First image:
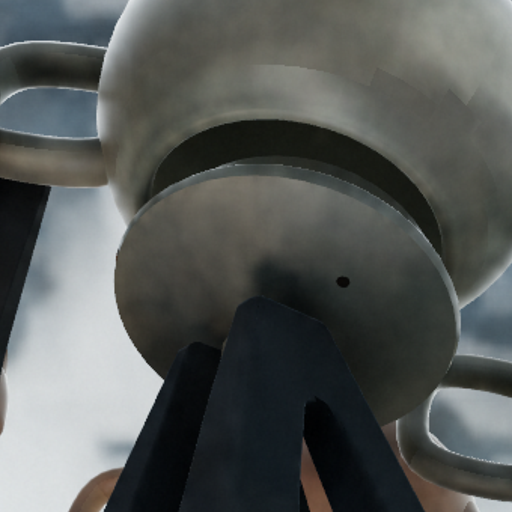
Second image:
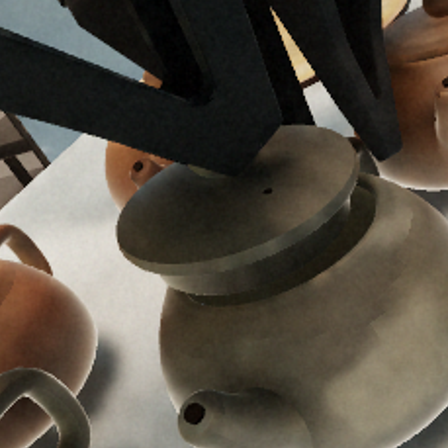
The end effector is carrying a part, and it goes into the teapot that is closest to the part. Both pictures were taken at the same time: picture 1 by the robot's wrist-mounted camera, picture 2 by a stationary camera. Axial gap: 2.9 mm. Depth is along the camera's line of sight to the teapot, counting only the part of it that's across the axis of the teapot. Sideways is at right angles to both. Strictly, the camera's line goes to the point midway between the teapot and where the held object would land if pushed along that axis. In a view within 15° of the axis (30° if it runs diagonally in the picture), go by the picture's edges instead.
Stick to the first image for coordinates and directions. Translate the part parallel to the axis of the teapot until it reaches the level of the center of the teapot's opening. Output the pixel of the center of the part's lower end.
(301, 258)
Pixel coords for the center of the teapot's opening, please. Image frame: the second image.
(277, 234)
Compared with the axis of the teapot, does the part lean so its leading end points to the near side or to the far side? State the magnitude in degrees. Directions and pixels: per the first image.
Far side, 6.1°
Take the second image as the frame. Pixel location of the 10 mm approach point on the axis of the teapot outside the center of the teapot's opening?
(256, 195)
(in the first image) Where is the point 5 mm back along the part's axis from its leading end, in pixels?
(291, 292)
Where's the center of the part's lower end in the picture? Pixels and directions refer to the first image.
(297, 271)
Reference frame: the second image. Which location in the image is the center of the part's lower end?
(253, 230)
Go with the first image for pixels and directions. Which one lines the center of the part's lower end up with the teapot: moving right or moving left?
Left
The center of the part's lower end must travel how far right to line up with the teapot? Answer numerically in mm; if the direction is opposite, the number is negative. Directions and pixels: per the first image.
-2.2
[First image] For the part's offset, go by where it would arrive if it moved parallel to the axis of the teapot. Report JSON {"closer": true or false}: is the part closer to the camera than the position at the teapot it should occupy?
{"closer": false}
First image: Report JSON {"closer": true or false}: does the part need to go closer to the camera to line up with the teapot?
{"closer": true}
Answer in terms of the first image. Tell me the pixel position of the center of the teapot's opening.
(293, 238)
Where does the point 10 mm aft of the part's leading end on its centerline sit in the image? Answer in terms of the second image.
(235, 190)
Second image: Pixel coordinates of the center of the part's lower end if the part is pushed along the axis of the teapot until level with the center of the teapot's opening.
(259, 241)
